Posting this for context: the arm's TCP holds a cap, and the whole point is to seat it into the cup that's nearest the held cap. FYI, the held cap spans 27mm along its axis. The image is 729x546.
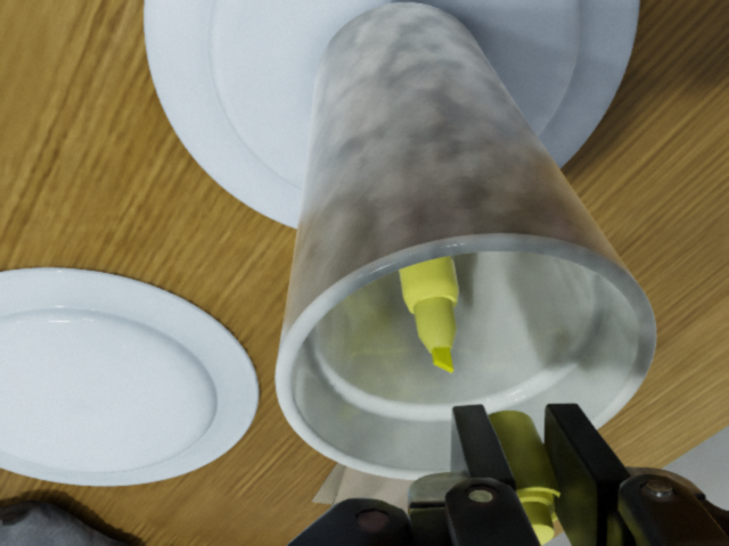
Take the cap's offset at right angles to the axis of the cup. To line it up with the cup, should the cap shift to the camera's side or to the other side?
the camera's side
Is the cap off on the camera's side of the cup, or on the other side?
the other side
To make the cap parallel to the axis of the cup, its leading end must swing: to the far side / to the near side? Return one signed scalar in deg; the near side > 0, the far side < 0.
1
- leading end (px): [501, 430]
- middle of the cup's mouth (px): [465, 381]
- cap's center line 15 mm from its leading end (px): [517, 485]
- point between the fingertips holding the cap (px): [512, 442]
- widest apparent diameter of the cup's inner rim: 352 px
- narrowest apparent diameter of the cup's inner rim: 216 px
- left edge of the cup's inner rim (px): [299, 418]
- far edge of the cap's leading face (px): [505, 448]
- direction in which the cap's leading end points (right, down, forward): [-0.09, -0.66, 0.75]
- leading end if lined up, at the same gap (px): [473, 415]
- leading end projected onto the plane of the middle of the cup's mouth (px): [493, 397]
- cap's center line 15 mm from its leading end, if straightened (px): [516, 486]
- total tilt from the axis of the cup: 2°
